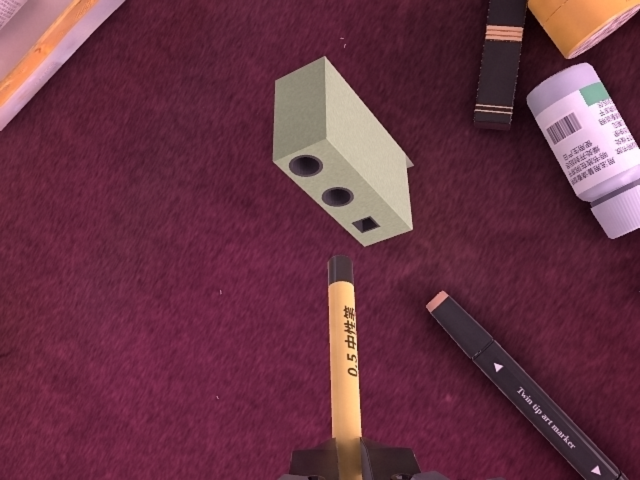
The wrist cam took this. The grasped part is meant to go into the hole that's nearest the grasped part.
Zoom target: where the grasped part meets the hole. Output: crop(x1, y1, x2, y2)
crop(210, 110, 440, 340)
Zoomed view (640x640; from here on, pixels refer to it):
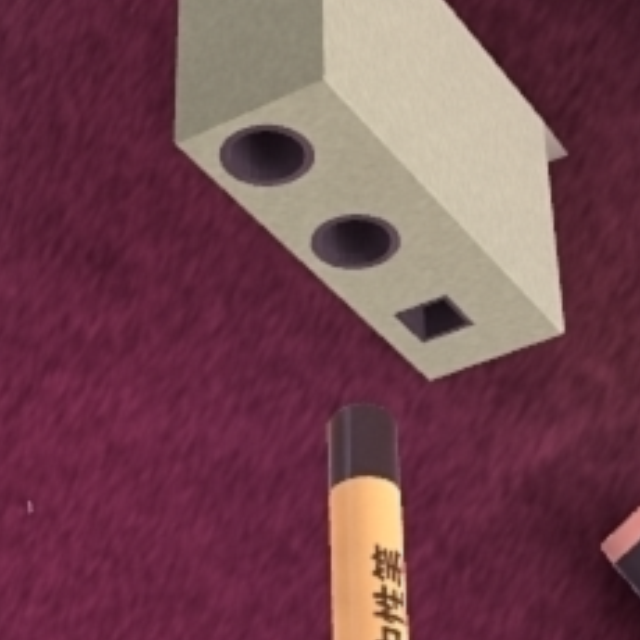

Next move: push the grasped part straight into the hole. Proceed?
Not yet. Move the grasped part 4.1 mm further from the camera. Then slide it straight in.
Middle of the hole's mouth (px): (355, 242)
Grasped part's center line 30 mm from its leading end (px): (369, 619)
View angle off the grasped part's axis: 56.0°
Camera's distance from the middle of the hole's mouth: 28.6 cm
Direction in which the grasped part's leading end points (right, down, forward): [-0.02, -0.81, 0.58]
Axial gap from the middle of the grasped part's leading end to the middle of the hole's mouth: 32.8 mm
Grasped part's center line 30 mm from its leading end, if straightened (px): (368, 622)
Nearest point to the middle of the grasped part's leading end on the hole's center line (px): (361, 435)
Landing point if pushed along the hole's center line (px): (355, 224)
